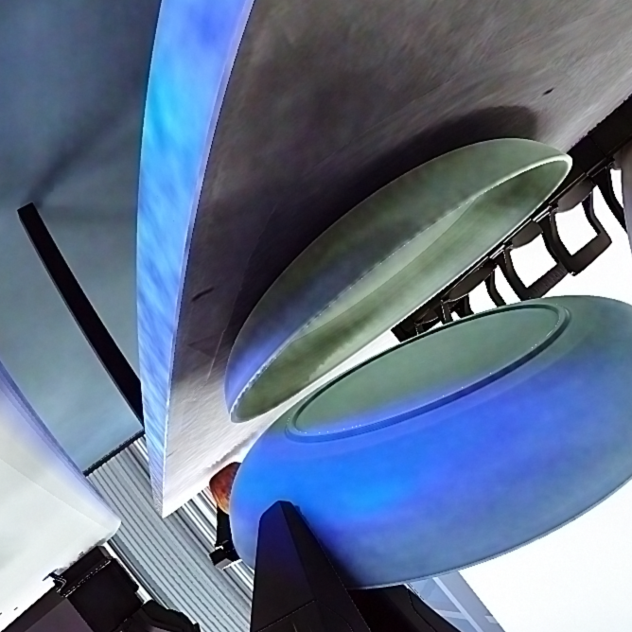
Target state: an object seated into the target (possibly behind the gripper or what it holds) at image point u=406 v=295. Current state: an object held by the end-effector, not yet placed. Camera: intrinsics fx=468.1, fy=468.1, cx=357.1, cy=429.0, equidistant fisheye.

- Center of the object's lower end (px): (421, 359)
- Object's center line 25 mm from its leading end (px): (445, 413)
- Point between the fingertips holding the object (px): (292, 507)
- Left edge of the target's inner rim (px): (255, 417)
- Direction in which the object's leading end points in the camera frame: [-0.42, -0.86, -0.28]
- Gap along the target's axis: 0.0276 m
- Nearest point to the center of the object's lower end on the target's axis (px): (442, 342)
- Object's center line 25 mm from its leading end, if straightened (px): (459, 408)
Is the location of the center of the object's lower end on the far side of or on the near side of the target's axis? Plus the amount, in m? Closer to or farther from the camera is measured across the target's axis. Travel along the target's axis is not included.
Can't tell exactly from this view: probably between 0.0360 m to the near side and 0.0190 m to the near side. A closer look or another angle would help.
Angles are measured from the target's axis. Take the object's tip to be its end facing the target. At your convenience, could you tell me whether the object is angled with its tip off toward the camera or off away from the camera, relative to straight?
Toward
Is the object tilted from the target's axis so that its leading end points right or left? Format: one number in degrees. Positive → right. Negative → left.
14
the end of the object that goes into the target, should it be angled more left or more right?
left
